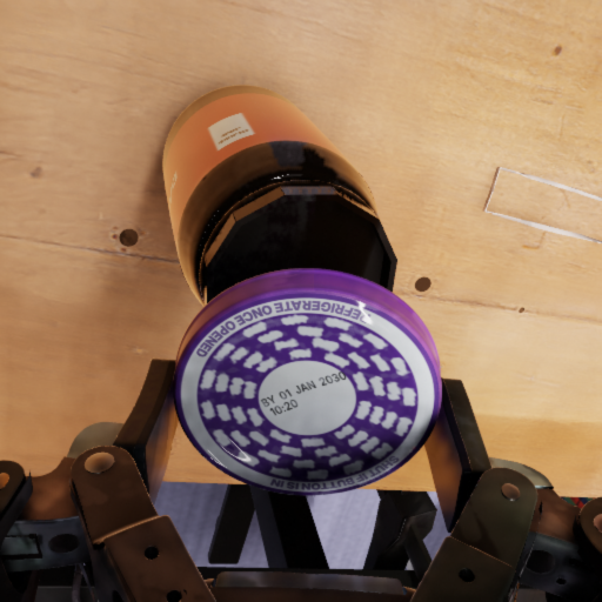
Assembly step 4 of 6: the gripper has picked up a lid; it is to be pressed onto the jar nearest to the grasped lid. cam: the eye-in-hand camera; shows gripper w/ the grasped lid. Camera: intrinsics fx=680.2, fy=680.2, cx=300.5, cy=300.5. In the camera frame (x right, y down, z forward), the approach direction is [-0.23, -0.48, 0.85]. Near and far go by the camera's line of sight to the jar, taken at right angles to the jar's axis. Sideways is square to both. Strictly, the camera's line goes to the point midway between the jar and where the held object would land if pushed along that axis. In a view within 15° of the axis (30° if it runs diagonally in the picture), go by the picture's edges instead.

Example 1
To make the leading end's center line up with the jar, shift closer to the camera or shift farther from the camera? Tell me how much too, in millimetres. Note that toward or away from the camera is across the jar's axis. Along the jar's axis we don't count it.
1.5 mm closer

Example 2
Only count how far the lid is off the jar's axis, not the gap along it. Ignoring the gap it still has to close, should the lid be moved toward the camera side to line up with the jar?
Yes

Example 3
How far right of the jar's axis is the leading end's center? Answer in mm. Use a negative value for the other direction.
-10.0

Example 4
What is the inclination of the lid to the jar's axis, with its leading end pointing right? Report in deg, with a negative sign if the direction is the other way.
14

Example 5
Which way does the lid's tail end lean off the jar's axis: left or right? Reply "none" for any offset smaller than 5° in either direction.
left

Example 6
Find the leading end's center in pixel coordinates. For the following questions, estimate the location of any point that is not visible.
(307, 381)

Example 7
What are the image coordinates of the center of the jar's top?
(304, 286)

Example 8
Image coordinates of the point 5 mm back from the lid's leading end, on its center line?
(307, 393)

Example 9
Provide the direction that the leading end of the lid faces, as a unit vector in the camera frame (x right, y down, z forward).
[0.02, -0.54, 0.84]

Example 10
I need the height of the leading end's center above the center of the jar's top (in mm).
40.8

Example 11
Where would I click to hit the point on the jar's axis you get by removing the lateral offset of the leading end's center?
(341, 360)

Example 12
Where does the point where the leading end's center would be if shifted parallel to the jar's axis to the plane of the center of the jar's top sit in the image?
(275, 304)
